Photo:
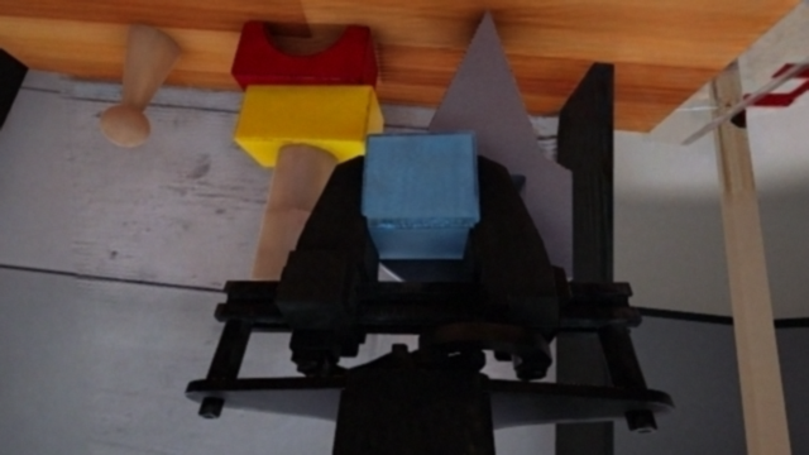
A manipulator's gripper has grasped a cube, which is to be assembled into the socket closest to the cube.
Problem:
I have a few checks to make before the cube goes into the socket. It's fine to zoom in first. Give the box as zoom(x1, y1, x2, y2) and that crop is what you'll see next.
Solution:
zoom(260, 80, 600, 420)
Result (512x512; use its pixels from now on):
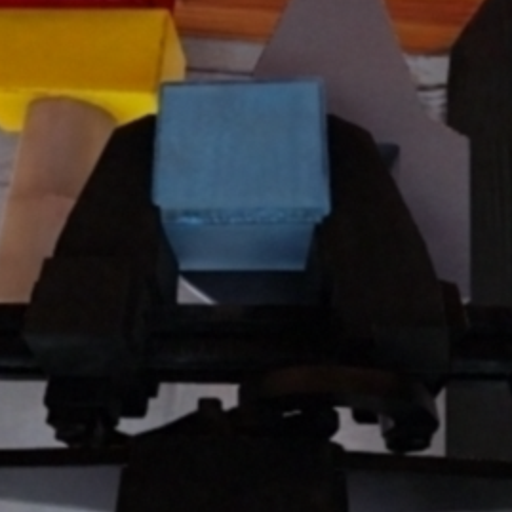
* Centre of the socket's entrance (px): (321, 206)
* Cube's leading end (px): (244, 209)
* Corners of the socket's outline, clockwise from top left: (254, 138), (400, 143), (395, 282), (240, 269)
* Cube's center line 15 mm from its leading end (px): (242, 180)
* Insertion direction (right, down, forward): [0.16, 0.29, 0.94]
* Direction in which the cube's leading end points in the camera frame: [0.08, 0.37, 0.93]
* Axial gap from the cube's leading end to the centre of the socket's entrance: 8.0 mm
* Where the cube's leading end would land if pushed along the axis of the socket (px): (248, 220)
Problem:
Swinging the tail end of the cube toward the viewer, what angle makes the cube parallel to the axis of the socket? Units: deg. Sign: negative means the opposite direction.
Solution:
4
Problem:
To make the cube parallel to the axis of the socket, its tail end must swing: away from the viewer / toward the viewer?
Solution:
Toward
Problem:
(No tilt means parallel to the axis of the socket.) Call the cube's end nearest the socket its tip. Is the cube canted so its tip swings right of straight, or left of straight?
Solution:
Left
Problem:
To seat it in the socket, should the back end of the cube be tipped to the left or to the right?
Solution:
left
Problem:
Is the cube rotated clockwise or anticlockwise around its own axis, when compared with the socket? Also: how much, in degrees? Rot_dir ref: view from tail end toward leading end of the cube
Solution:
6 deg anticlockwise
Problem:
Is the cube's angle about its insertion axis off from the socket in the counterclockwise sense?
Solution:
Yes.
